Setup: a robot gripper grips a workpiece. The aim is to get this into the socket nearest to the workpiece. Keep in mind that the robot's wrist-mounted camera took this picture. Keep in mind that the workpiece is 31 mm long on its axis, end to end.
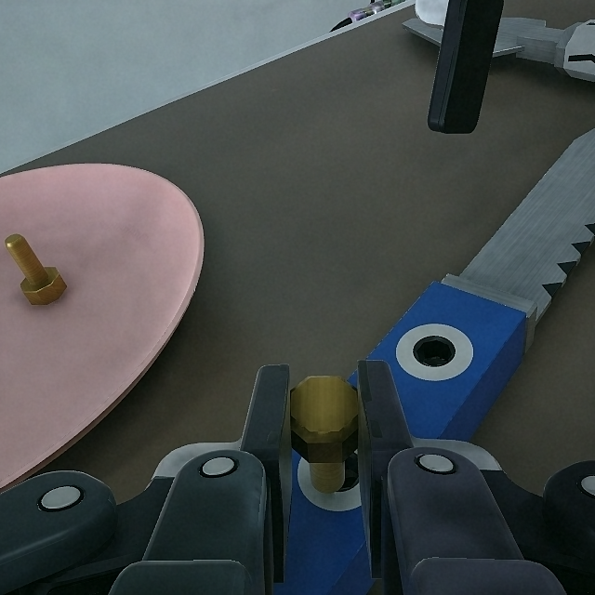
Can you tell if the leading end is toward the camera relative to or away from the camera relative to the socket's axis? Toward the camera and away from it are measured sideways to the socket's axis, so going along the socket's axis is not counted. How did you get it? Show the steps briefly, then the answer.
Leading end at (327, 481), socket at (339, 469)
Gap along the axis ≈ 2.6 mm
Pushed straight in, it lands at (329, 487)
Its miss has a component of 14.0 px toward the camera
Scale that way ≈ 3.78 px/mm
Offset = 14.0 / 3.78 = 3.7 mm
So: Toward

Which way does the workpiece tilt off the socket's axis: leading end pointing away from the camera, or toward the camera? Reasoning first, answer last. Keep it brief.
Leading end at (327, 481)
30 mm back along its center line: (324, 405)
If it were straight, that would be at (303, 405)
The difference has a component of 5.2 px toward the camera
At about 4.07 px/mm, that's 5.2 / 4.07 = 1.3 mm
Its upper end leans asin(1.3 / 30) = 2° that way, so its leading end points away from the camera
So: Away

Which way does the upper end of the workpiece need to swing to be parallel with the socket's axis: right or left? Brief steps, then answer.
Leading end at (327, 481)
30 mm back along its center line: (324, 405)
If it were straight, that would be at (303, 405)
The difference has a component of 19.4 px right
At about 5.04 px/mm, that's 19.4 / 5.04 = 3.8 mm
Its upper end leans asin(3.8 / 30) = 7° that way, so its leading end points left
So: Left
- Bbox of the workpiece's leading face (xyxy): [311, 467, 343, 496]
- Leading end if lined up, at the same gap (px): (338, 463)
